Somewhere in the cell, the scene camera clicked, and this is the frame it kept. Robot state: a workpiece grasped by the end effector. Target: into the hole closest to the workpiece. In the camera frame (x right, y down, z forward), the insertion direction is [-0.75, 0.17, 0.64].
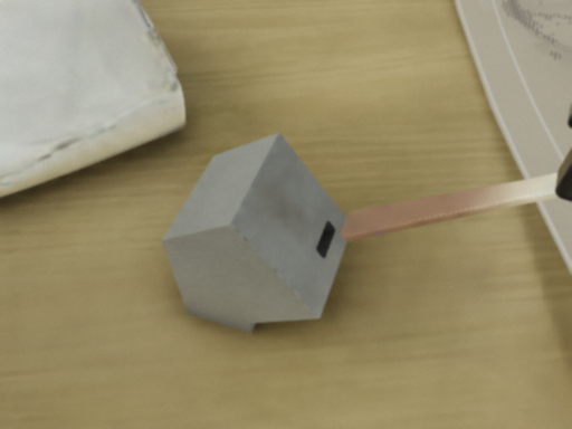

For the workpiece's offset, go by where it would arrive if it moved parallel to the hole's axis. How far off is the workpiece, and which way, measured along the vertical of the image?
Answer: 3.0 mm toward the top
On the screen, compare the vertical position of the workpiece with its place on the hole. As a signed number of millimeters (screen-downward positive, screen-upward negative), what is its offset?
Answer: -3.0 mm
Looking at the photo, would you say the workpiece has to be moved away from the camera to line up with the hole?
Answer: Yes
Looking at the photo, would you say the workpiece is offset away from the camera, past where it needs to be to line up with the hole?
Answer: No
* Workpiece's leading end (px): (344, 227)
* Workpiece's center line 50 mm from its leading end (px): (493, 197)
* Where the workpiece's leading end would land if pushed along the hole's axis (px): (310, 233)
